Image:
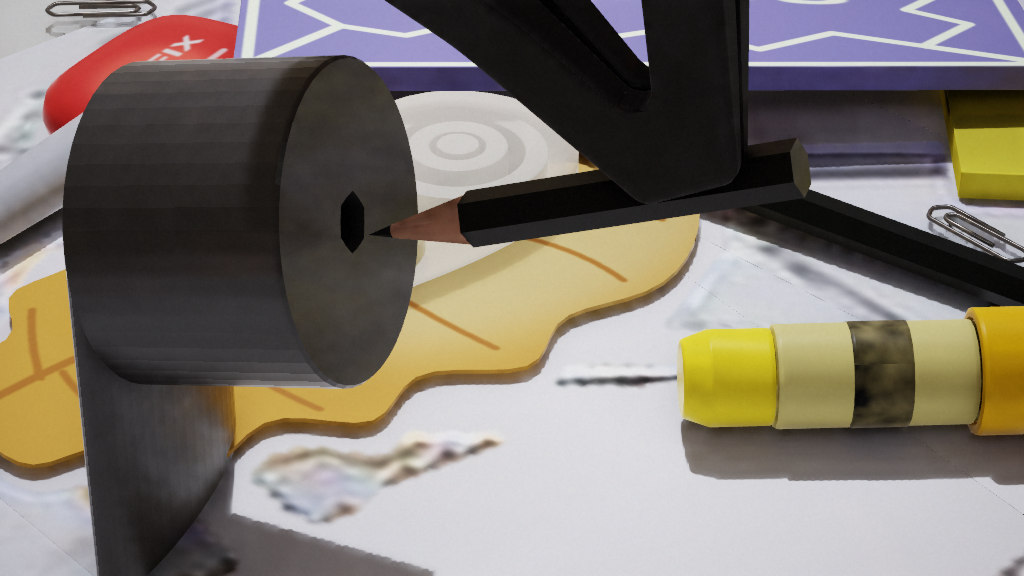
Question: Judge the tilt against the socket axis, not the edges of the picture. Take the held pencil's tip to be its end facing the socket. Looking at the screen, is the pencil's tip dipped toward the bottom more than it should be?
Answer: Yes
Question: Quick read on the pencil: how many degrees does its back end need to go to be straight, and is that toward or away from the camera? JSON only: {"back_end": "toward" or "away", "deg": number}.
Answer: {"back_end": "away", "deg": 4}
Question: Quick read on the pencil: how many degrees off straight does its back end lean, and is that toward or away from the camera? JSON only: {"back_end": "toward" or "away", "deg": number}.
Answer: {"back_end": "toward", "deg": 4}
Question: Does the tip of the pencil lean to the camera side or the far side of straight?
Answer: It leans to the far side, by 4°.
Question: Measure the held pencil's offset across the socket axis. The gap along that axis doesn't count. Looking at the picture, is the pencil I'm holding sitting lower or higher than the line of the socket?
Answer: lower
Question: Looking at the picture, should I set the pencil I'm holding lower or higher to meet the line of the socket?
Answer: higher
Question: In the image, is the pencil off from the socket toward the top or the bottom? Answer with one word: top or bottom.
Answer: bottom
